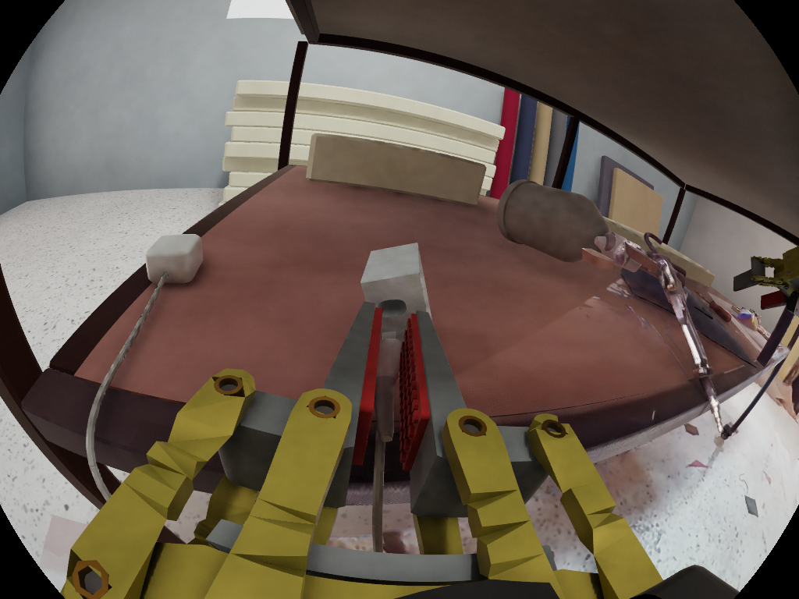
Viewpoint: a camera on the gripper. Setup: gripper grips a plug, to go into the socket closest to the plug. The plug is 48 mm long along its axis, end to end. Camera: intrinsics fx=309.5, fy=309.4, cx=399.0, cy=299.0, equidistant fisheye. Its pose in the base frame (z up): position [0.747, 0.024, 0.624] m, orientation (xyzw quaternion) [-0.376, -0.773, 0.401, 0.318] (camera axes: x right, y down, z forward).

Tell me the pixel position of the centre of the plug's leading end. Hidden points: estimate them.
(389, 332)

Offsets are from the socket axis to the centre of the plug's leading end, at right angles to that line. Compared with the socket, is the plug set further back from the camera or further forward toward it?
Further back

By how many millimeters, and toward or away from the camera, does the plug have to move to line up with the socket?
5.6 mm toward the camera.

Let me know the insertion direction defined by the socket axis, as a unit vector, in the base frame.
[-0.87, -0.50, 0.00]

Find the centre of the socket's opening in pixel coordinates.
(391, 308)

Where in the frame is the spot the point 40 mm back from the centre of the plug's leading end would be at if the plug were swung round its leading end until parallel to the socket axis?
(382, 403)

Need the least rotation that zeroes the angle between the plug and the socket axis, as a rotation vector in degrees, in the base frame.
[3, -4, -2]

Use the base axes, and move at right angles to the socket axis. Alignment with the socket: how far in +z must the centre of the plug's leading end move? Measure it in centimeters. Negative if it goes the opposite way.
0.56

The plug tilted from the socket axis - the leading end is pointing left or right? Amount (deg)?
Left, 2 degrees

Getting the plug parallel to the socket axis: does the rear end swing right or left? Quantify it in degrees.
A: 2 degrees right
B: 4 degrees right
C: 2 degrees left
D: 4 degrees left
C

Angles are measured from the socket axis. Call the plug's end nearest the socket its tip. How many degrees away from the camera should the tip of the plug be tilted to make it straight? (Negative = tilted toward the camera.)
5°

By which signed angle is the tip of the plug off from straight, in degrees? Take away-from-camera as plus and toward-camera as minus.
-5°

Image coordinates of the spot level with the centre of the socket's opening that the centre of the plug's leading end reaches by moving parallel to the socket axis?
(391, 319)

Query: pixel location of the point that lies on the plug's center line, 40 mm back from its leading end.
(384, 410)

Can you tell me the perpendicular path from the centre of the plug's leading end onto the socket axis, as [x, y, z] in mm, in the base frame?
[0.3, -0.6, 5.6]
